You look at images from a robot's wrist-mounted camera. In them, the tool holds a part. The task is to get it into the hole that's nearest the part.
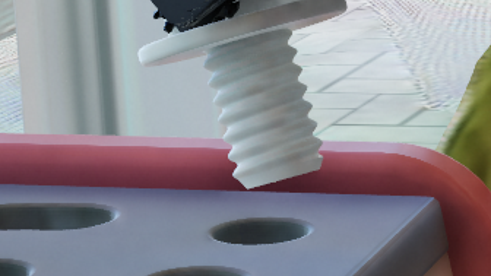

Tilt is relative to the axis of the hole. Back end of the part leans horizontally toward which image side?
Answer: Left
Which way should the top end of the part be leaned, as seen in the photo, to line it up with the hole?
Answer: Right
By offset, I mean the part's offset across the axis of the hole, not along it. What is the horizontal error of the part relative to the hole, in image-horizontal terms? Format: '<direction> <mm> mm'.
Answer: right 4.2 mm
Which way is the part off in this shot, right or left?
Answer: It's off to the right.
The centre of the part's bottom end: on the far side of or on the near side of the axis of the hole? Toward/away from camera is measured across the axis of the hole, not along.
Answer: Near side
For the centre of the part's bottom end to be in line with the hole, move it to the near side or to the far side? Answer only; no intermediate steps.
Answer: Far side
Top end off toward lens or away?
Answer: away
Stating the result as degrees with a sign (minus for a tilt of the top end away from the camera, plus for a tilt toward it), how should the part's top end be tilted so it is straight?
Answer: +14°
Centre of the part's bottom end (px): (283, 179)
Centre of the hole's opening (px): (261, 231)
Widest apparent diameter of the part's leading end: 86 px
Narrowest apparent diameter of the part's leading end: 0 px
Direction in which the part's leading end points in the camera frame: [0.26, 0.96, -0.03]
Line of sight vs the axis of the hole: 76 degrees
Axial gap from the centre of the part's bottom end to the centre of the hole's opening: 9.5 mm
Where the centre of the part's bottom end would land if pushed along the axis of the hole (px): (287, 236)
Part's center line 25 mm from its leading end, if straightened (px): (274, 24)
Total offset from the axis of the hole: 6.1 mm
